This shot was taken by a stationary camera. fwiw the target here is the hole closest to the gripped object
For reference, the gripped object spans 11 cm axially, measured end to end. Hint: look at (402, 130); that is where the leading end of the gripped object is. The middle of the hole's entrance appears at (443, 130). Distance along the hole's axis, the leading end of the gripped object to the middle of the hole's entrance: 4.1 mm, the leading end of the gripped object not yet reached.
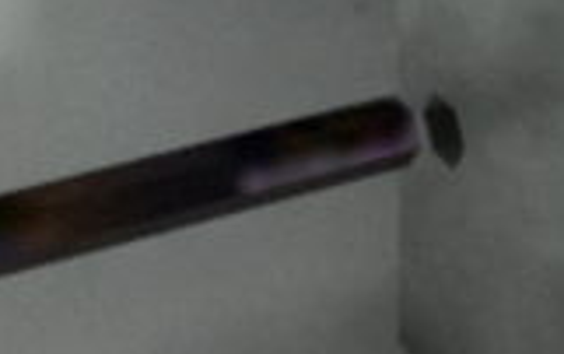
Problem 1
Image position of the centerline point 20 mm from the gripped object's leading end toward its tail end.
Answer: (169, 191)
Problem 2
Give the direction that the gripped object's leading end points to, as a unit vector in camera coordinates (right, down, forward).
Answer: [0.83, -0.34, 0.44]
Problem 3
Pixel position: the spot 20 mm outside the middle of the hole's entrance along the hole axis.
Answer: (218, 206)
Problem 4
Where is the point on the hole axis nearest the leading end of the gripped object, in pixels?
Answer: (399, 145)
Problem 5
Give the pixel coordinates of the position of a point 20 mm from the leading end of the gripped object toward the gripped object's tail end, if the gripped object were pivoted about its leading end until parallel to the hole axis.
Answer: (170, 207)
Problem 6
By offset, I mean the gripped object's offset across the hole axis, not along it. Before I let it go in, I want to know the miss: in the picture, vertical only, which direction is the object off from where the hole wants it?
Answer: Up
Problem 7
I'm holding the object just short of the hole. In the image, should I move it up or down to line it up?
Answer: down
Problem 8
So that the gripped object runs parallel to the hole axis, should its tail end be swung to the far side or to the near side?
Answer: Far side
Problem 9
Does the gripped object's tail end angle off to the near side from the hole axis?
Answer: Yes
